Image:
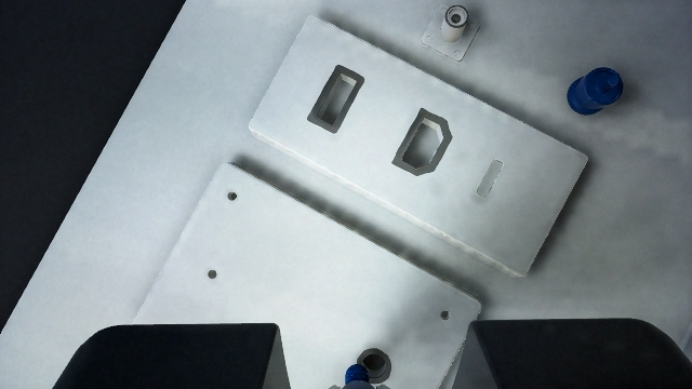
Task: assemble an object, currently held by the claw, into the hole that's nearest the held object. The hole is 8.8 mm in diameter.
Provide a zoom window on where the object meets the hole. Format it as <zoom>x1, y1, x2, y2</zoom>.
<zoom>300, 279, 410, 389</zoom>
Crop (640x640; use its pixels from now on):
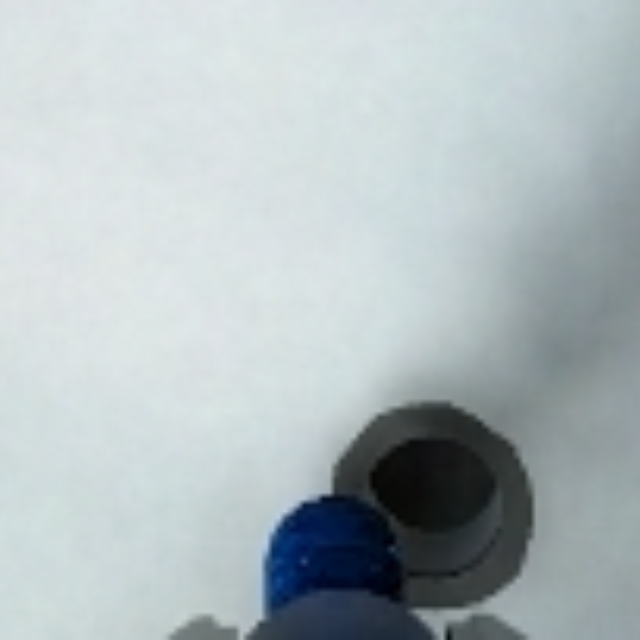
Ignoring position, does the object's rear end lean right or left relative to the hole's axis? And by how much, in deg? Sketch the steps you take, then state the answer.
Leading end at (333, 558)
10 mm back along its center line: (337, 626)
If it were straight, that would be at (326, 612)
The difference has a component of 12.6 px right
At about 17.34 px/mm, that's 12.6 / 17.34 = 0.7 mm
Its rear end leans asin(0.7 / 10) = 4° that way, so its leading end points left
Answer: right, 4°
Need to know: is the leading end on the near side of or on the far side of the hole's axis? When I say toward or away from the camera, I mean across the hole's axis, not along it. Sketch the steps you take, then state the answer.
Leading end at (333, 558), hole at (431, 508)
Gap along the axis ≈ 4.2 mm
Pushed straight in, it lands at (336, 537)
Its miss has a component of 39.6 px to the far side
Scale that way ≈ 16.19 px/mm
Offset = 39.6 / 16.19 = 2.4 mm
Answer: far side
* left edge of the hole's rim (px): (361, 500)
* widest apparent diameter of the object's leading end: 136 px
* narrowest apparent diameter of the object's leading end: 133 px
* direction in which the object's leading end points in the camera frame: [0.00, -0.03, 1.00]
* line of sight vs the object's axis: 22°
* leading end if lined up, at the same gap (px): (431, 528)
